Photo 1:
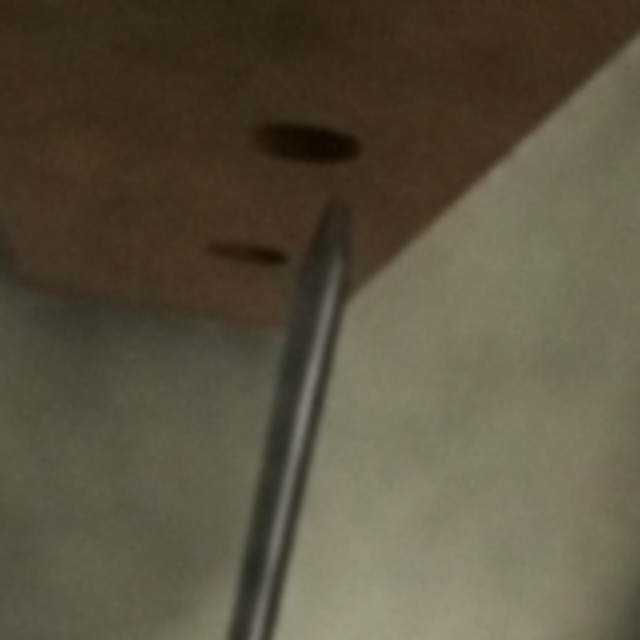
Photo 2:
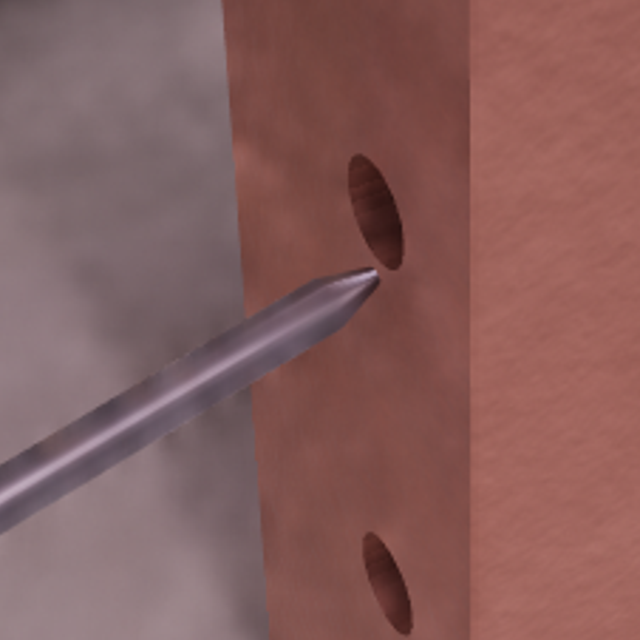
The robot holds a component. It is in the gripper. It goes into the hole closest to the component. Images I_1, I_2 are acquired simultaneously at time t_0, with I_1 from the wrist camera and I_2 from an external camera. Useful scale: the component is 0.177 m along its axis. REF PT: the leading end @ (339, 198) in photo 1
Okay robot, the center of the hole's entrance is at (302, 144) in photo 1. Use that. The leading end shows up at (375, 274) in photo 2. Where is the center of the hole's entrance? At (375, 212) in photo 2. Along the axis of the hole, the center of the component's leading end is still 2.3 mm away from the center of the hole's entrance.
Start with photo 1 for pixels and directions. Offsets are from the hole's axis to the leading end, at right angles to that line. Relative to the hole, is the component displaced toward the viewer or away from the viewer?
Away from the viewer
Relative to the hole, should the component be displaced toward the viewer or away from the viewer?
Toward the viewer
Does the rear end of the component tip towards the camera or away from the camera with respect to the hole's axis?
away
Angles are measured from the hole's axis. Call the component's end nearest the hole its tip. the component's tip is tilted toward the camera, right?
yes
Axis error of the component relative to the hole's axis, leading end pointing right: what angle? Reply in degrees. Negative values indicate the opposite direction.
-3
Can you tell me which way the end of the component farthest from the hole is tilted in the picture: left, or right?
Right
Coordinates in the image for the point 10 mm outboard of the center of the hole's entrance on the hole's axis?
(266, 304)
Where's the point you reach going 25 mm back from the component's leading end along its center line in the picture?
(268, 545)
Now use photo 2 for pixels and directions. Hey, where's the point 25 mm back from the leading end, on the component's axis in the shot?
(97, 445)
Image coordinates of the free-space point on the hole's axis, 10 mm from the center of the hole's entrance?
(261, 253)
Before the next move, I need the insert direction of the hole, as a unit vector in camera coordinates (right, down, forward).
[0.89, -0.27, 0.37]
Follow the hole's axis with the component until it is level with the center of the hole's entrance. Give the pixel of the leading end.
(401, 264)
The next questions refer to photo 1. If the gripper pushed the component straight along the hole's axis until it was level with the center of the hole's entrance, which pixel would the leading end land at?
(348, 160)
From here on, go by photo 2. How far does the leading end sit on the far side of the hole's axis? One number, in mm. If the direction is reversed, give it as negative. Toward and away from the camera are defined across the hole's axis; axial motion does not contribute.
-1.3
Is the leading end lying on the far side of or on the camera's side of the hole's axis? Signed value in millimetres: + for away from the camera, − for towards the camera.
-1.3
